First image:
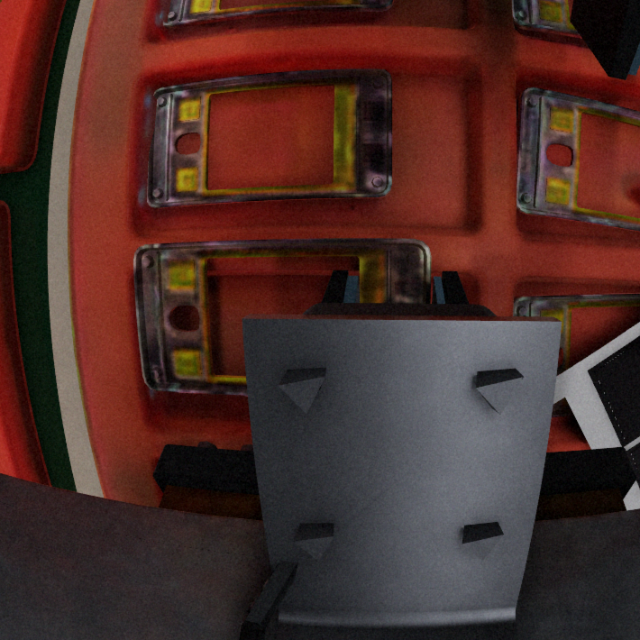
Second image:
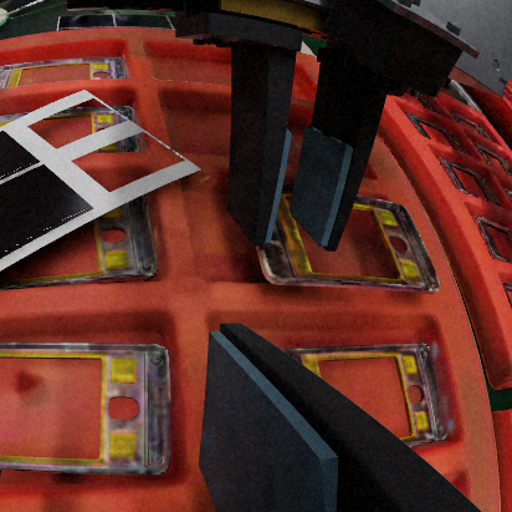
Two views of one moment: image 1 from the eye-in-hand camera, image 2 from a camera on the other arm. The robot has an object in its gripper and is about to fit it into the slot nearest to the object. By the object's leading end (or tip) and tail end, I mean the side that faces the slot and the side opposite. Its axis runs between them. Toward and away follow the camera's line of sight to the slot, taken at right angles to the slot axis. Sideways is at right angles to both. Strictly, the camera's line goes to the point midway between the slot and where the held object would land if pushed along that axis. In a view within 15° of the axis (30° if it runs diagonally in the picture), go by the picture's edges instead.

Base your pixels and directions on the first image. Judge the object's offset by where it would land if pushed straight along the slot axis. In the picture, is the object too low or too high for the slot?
It's too high in the picture.
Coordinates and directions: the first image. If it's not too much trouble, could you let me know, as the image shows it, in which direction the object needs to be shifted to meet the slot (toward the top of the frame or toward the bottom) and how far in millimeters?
Toward the bottom of the frame, 18 mm
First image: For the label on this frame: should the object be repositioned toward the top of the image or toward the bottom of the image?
Bottom
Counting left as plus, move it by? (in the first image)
-2 mm
